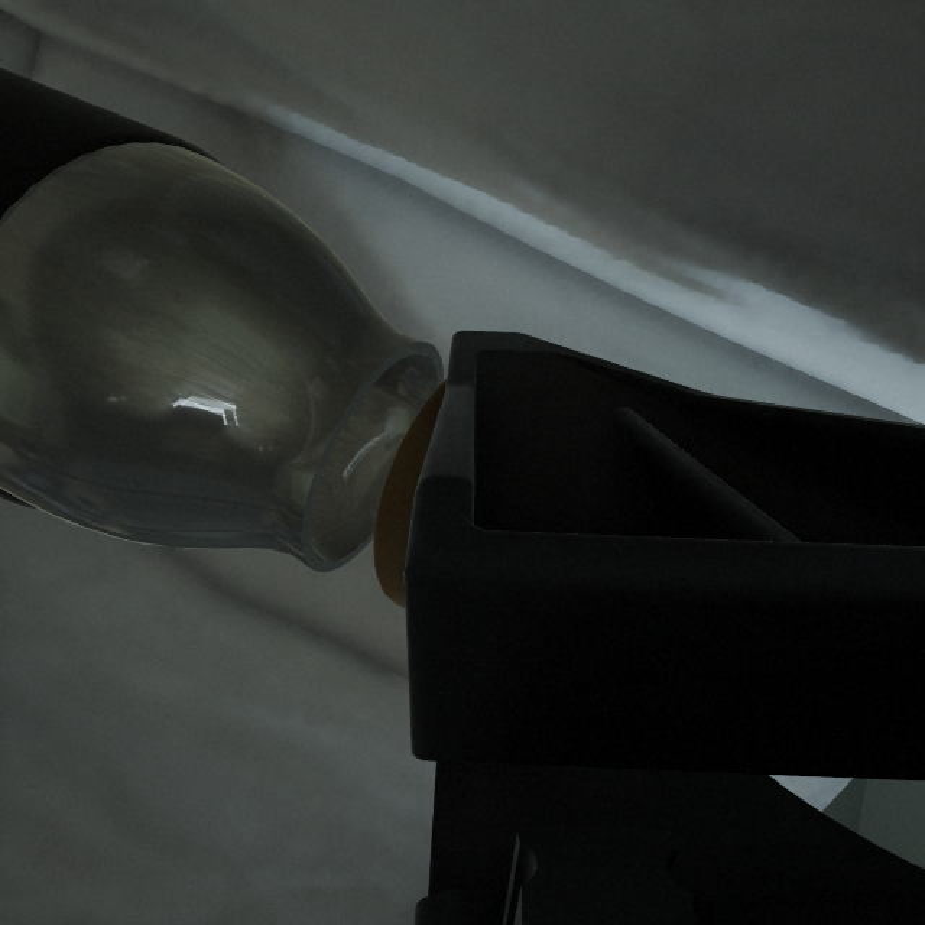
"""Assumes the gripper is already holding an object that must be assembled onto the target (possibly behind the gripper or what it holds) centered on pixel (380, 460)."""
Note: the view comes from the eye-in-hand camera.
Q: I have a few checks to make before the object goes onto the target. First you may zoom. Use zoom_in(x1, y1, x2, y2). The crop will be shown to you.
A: zoom_in(180, 220, 670, 710)
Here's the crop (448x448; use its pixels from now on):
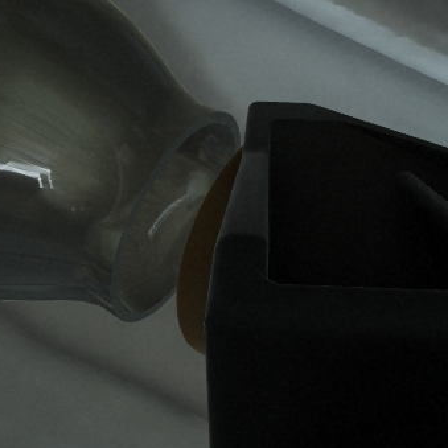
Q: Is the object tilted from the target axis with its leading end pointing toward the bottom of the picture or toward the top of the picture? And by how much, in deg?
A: Down, 2°
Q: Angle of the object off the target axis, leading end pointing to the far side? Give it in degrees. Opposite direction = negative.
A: 12
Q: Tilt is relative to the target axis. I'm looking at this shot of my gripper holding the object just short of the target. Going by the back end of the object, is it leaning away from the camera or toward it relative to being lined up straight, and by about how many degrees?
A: Toward the camera, 12°
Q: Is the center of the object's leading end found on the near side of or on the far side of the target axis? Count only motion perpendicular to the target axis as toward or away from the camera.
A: Far side
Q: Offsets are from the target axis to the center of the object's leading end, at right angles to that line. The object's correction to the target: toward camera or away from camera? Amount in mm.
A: Toward camera, 18.6 mm.
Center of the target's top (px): [183, 219]
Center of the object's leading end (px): [254, 238]
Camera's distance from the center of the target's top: 10.8 cm
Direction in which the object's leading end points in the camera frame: [-0.82, -0.36, 0.44]
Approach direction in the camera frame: [-0.87, -0.43, 0.25]
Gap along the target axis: 8.7 mm
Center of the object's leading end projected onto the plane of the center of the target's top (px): [218, 220]
